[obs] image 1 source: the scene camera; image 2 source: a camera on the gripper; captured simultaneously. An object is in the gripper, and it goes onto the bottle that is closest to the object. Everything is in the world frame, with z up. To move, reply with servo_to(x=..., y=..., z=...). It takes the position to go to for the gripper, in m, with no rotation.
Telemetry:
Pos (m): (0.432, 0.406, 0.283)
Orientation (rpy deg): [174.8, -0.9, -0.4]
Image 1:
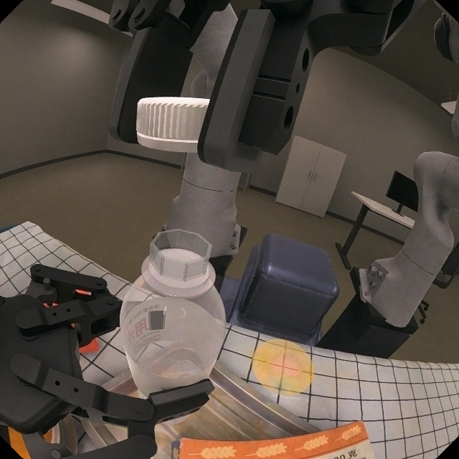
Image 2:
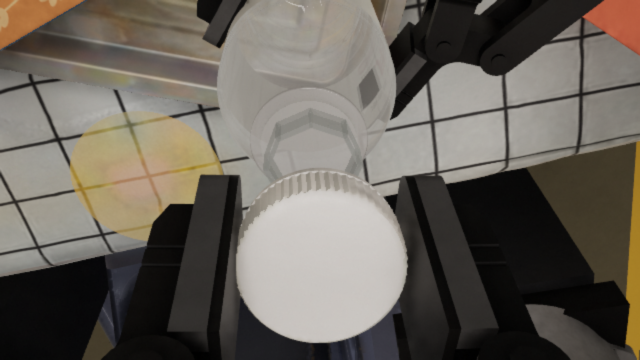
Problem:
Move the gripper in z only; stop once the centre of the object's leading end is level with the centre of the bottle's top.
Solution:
servo_to(x=0.432, y=0.406, z=0.244)
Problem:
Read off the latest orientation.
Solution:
[174.8, -0.9, -0.4]
